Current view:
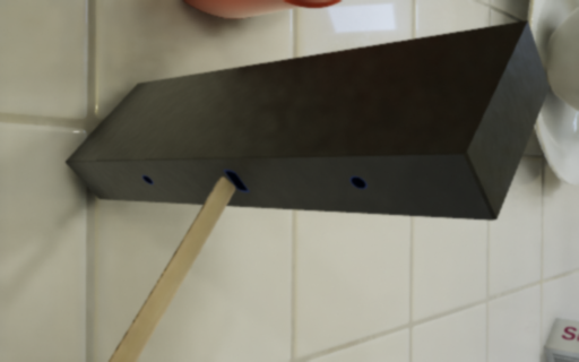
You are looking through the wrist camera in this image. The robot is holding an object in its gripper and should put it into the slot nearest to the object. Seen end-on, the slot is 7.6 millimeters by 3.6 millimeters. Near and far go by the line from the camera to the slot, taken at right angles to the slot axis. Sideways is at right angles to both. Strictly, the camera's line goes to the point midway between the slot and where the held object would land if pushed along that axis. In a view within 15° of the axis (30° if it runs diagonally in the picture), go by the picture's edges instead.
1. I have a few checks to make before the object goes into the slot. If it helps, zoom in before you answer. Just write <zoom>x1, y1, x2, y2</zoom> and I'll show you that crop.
<zoom>160, 120, 310, 270</zoom>
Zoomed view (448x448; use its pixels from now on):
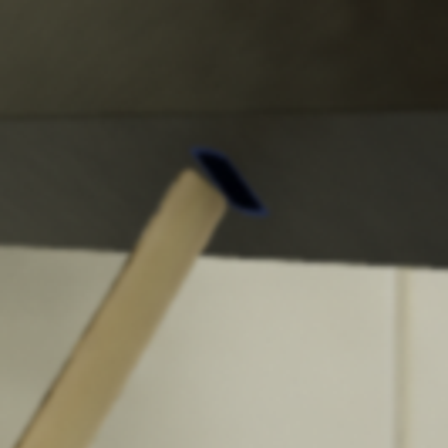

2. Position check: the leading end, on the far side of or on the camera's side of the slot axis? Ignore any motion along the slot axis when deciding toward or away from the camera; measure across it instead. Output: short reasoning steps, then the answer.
Leading end at (205, 186), slot at (229, 182)
Gap along the axis ≈ 2.6 mm
Pushed straight in, it lands at (220, 165)
Its miss has a component of 8.0 px towards the camera
Scale that way ≈ 5.21 px/mm
Offset = 8.0 / 5.21 = 1.5 mm
Final answer: Camera's side

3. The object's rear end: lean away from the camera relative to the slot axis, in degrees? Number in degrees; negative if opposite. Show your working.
Leading end at (205, 186)
20 mm back along its center line: (98, 356)
If it were straight, that would be at (82, 356)
The difference has a component of 7.7 px towards the camera
At about 4.41 px/mm, that's 7.7 / 4.41 = 1.7 mm
Its rear end leans asin(1.7 / 20) = 5° that way, so its leading end points away from the camera
Final answer: -5

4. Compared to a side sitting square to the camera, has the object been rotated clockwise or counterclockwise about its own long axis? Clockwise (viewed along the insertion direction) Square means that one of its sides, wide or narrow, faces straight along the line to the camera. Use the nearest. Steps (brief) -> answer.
Across its leading end, its midline runs from (183, 167) to (227, 204)
Square to the camera, that would run from (180, 170) to (230, 201)
So it's rolled about 16° clockwise
Final answer: Clockwise

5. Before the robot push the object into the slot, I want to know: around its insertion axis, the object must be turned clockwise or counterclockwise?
Clockwise

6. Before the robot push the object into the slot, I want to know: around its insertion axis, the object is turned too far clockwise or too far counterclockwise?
Too far counterclockwise

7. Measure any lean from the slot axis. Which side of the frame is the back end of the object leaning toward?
Right

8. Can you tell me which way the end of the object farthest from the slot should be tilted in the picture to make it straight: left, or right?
Left
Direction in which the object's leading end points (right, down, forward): [0.39, -0.71, 0.58]
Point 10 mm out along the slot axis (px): (171, 263)
